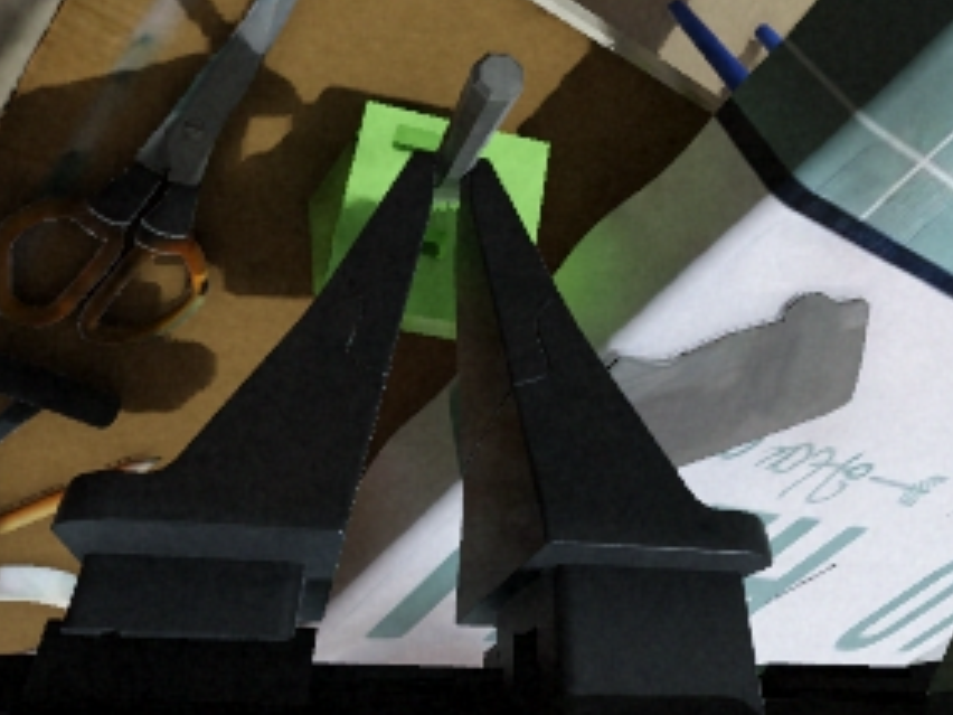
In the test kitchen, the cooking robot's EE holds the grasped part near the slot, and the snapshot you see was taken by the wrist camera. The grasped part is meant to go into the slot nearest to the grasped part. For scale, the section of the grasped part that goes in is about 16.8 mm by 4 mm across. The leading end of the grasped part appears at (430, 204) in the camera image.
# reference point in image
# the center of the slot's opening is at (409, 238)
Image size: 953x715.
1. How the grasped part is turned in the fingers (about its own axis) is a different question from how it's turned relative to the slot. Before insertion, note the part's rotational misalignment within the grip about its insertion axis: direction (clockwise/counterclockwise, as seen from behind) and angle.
Counterclockwise, 6°

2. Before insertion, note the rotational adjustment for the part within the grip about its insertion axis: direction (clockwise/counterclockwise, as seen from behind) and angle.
Clockwise, 6°

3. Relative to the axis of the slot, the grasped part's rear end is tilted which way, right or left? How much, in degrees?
Left, 3 degrees

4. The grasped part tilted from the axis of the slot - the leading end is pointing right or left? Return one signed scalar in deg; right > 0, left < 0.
3

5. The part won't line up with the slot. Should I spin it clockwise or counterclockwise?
Spin it 10° clockwise.

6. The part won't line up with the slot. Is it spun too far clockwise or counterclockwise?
It's spun 10° too far counterclockwise.

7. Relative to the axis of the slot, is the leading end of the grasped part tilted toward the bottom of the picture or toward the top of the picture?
Up

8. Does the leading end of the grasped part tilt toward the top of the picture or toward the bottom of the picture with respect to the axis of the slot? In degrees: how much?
Up, 4 degrees

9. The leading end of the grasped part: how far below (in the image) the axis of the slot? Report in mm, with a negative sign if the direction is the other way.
-0.5

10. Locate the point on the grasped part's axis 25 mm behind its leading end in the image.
(443, 180)

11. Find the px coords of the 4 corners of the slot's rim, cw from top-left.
(375, 216), (449, 232), (444, 259), (369, 244)

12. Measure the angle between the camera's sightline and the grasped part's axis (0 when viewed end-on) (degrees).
12 degrees

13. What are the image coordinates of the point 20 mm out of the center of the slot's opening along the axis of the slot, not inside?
(420, 221)

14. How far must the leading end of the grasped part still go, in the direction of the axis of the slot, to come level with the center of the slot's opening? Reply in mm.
Can't tell exactly from nearly end-on: roughly 23 to 46 mm. A side view would settle it.

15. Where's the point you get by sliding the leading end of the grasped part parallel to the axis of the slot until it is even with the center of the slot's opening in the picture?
(410, 236)
